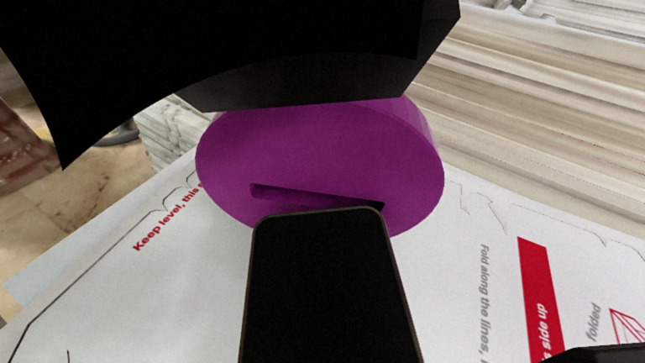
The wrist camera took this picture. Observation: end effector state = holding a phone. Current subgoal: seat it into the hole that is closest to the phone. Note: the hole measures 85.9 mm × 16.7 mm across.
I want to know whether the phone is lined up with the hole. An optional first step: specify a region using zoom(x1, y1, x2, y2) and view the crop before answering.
zoom(200, 73, 490, 363)
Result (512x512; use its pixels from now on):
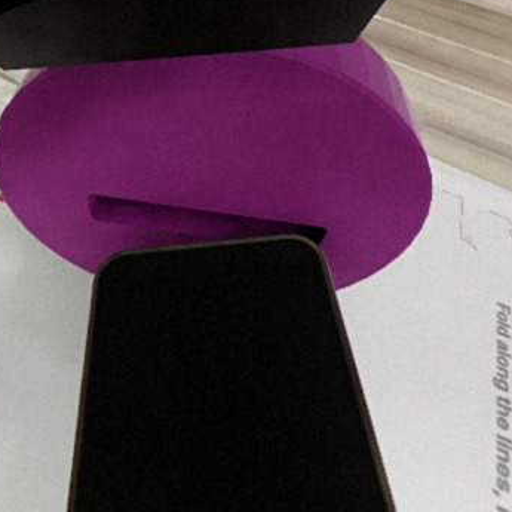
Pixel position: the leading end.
[208, 246]
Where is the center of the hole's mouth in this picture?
[207, 224]
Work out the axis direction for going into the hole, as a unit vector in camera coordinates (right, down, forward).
[0.09, -0.78, 0.62]
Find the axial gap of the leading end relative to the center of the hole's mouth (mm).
6.4
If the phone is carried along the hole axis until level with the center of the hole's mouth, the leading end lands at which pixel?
[209, 231]
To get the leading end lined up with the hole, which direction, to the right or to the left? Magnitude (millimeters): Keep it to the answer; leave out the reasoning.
1.3 mm left
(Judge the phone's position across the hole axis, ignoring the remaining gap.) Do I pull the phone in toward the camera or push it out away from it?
Pull it in toward the camera, 4.6 mm.
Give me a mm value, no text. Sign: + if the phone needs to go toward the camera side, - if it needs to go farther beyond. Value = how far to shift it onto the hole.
4.6
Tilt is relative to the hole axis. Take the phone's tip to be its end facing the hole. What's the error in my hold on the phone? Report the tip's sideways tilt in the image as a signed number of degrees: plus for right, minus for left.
-10°
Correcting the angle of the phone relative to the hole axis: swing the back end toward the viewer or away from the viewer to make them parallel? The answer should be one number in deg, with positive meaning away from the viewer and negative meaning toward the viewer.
1
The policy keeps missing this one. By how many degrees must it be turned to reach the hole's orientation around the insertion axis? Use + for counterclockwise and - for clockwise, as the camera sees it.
-10°
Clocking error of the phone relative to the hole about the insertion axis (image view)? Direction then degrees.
CCW 10 deg
